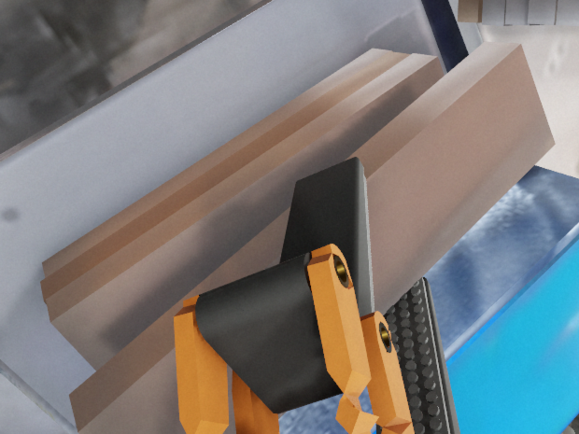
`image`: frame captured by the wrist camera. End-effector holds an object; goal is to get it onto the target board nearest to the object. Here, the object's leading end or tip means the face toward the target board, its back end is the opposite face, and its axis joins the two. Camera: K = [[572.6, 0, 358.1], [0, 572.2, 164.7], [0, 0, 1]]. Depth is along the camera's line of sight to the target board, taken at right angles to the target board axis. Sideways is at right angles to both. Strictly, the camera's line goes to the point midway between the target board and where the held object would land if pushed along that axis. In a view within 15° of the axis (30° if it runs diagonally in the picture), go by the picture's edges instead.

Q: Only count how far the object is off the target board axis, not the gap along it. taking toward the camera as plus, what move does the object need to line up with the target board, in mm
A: -3 mm
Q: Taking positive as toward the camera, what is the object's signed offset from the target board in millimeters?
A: +3 mm
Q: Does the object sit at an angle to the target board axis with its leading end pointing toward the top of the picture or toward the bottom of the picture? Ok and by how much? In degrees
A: Down, 1.3°
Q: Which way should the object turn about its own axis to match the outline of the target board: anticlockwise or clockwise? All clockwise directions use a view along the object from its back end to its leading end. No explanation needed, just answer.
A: Clockwise
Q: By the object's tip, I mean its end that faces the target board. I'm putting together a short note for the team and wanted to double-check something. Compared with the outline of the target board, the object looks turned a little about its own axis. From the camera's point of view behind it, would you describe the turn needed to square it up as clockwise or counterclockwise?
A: Clockwise
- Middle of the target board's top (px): (295, 216)
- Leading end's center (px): (339, 239)
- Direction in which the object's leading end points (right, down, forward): [-0.54, -0.22, 0.81]
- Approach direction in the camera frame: [-0.53, -0.24, 0.81]
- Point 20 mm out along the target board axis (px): (320, 233)
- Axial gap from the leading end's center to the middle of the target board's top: 35 mm
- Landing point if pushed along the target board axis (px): (294, 208)
